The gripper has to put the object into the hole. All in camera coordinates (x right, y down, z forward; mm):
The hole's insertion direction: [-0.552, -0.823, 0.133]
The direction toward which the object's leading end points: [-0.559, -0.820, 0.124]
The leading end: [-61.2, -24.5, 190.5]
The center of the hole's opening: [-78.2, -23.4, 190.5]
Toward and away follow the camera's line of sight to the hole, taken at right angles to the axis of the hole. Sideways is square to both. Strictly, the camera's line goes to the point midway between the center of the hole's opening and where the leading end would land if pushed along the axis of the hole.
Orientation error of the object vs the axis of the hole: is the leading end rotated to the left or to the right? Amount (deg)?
1° left
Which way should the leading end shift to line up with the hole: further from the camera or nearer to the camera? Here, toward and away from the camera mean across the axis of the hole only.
Further
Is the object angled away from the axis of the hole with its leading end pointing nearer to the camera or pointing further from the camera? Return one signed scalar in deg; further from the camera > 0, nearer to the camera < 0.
0
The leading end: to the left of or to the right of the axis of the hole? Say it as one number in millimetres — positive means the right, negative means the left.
14.5
